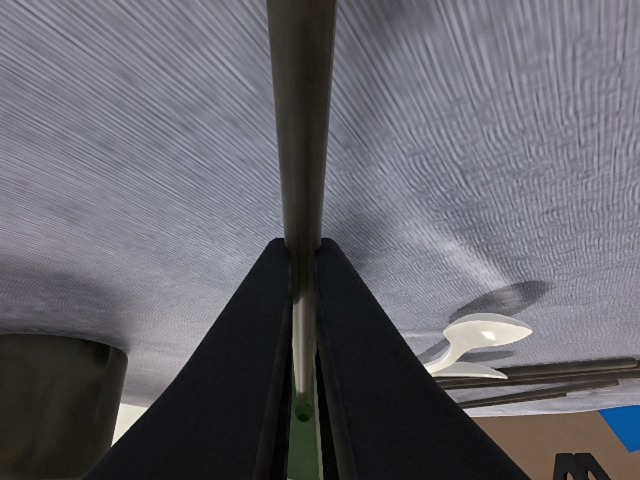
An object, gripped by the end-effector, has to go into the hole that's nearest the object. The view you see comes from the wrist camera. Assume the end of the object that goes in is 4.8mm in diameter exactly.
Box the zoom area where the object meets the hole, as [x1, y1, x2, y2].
[250, 340, 350, 440]
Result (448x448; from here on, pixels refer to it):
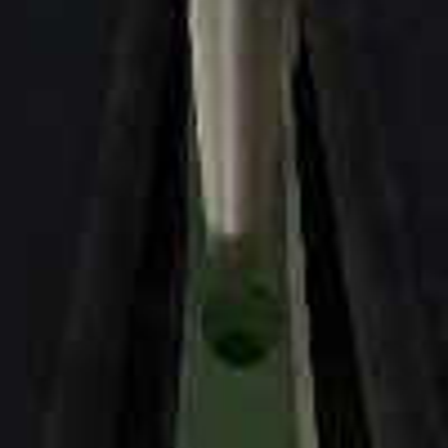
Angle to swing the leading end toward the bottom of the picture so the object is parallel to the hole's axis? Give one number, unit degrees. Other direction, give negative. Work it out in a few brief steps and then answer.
Leading end at [238, 255]
30 mm back along its center line: [238, 128]
If it were straight, that would be at [245, 181]
The difference has a component of 54.1 px toward the top of the picture
At about 17.32 px/mm, that's 54.1 / 17.32 = 3.1 mm
Its rear end leans asin(3.1 / 30) = 6° that way, so its leading end points toward the bottom of the picture
Answer: -6
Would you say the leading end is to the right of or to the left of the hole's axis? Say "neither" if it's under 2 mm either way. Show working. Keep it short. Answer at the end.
Leading end at [238, 255], hole at [241, 322]
Gap along the axis ≈ 2.7 mm
Pushed straight in, it lands at [237, 261]
Its miss has a component of 4.9 px to the left
Scale that way ≈ 13.27 px/mm
Offset = 4.9 / 13.27 = 0.4 mm
Answer: neither
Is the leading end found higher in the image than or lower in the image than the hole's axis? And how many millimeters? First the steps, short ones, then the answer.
Leading end at [238, 255], hole at [241, 322]
Gap along the axis ≈ 2.7 mm
Pushed straight in, it lands at [237, 261]
Its miss has a component of 61.5 px toward the top of the picture
Scale that way ≈ 14.33 px/mm
Offset = 61.5 / 14.33 = 4.3 mm
Answer: Higher, 4.3 mm
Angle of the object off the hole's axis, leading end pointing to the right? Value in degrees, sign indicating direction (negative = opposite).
1
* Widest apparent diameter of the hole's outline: 87 px
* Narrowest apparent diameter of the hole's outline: 80 px
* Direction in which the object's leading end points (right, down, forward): [-0.03, 0.59, 0.81]
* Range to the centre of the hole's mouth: 14.1 cm
